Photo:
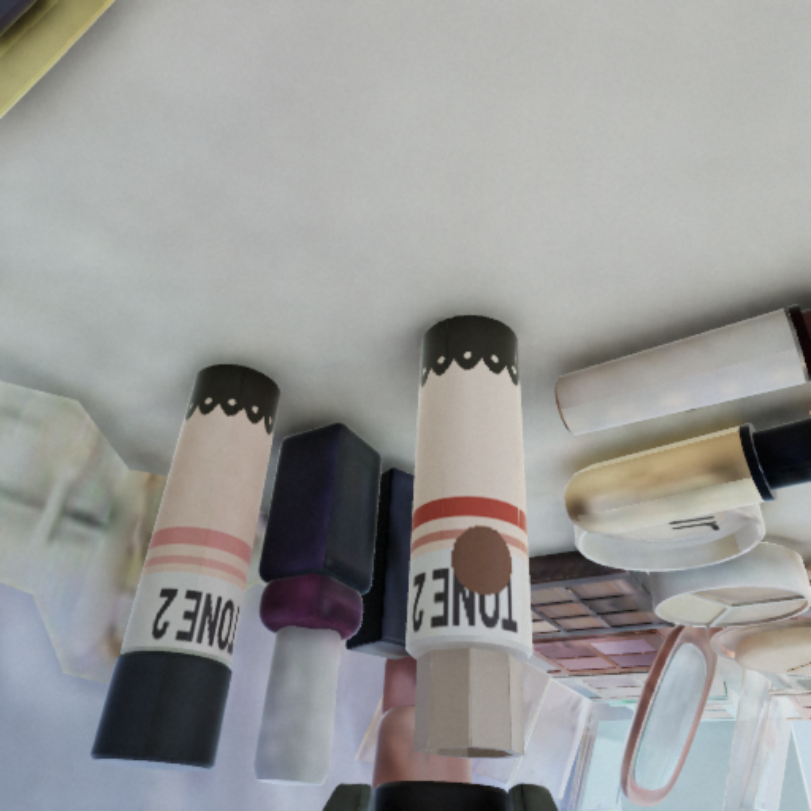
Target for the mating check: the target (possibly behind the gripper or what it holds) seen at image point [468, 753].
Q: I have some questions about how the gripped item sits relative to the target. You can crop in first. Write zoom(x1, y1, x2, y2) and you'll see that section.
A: zoom(290, 511, 590, 811)
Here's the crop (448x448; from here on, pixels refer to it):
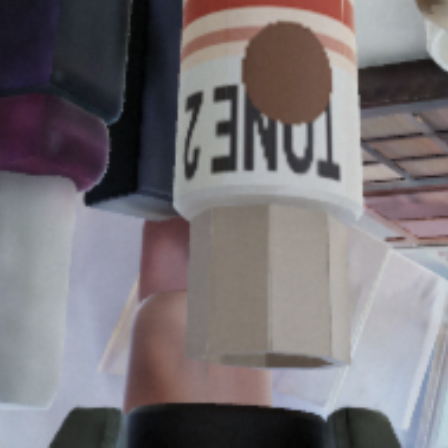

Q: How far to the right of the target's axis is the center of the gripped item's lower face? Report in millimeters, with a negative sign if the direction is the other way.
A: -4

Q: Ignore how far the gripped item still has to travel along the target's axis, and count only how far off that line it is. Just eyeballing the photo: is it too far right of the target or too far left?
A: It's too far left.

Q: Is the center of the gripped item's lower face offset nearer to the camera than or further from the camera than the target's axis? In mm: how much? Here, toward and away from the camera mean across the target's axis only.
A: 7 mm further

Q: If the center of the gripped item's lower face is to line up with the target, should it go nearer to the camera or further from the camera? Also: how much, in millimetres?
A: 7 mm nearer

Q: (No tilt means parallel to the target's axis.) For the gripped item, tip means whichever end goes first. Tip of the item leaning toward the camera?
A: No

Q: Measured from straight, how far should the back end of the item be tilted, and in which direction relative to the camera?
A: 2°, away from the camera

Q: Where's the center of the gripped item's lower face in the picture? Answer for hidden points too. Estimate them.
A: (227, 414)

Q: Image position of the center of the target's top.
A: (267, 361)

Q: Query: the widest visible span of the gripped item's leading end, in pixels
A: 204

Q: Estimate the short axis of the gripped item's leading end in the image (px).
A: 21

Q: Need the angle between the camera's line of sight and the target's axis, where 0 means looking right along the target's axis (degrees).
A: 84

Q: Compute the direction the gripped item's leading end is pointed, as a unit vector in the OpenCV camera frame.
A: [0.04, -0.82, 0.57]

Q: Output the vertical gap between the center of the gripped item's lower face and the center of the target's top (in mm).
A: 4

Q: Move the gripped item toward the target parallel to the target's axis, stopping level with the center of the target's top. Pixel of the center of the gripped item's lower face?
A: (228, 367)

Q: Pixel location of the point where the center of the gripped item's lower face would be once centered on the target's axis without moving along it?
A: (267, 411)
